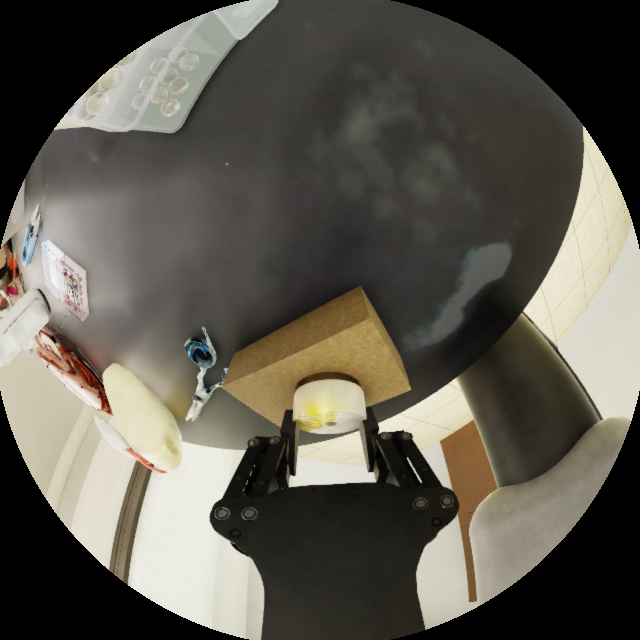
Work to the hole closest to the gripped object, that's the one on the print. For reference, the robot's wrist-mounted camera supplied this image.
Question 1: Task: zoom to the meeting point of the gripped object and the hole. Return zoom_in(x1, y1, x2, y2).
zoom_in(250, 330, 370, 450)
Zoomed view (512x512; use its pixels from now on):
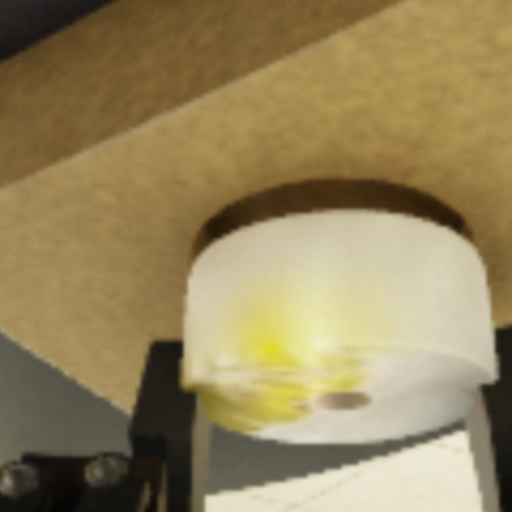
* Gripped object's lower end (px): (336, 281)
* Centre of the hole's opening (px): (334, 268)
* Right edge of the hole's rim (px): (478, 262)
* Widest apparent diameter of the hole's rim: 289 px
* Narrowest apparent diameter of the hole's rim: 162 px
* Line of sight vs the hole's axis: 55°
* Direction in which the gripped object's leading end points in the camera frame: [-0.01, -0.70, 0.71]
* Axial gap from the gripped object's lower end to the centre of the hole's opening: 4.5 mm
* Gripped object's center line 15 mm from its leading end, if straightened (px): (338, 373)
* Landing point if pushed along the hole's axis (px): (336, 255)
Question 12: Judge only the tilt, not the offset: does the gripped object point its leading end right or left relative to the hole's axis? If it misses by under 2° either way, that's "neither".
neither
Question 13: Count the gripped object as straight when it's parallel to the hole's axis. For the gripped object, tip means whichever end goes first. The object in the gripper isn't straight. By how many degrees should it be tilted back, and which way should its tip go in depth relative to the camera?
8°, tip away from the camera
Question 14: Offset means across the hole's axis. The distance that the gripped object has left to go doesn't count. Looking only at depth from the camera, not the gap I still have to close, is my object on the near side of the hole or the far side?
It's on the near side.
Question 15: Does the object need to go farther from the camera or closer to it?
Farther from the camera, by 3.3 mm.
